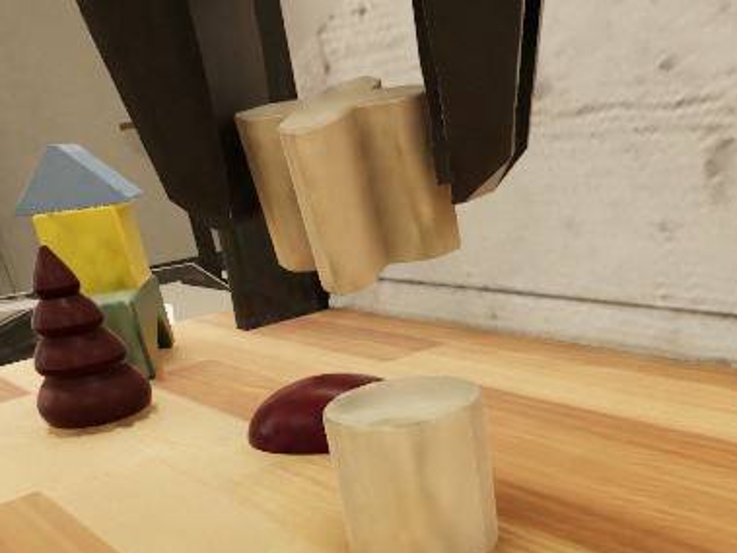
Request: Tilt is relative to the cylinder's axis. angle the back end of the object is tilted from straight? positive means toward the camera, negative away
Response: +11°
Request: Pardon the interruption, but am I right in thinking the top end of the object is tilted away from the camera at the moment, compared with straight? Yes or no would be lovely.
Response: No
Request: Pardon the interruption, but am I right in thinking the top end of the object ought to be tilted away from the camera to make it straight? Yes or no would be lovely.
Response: Yes
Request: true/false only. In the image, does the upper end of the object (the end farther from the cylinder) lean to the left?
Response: true
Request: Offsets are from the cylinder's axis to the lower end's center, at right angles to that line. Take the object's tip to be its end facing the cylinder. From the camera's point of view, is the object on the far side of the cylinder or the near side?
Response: The far side
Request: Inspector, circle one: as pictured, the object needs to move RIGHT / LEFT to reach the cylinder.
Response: Right
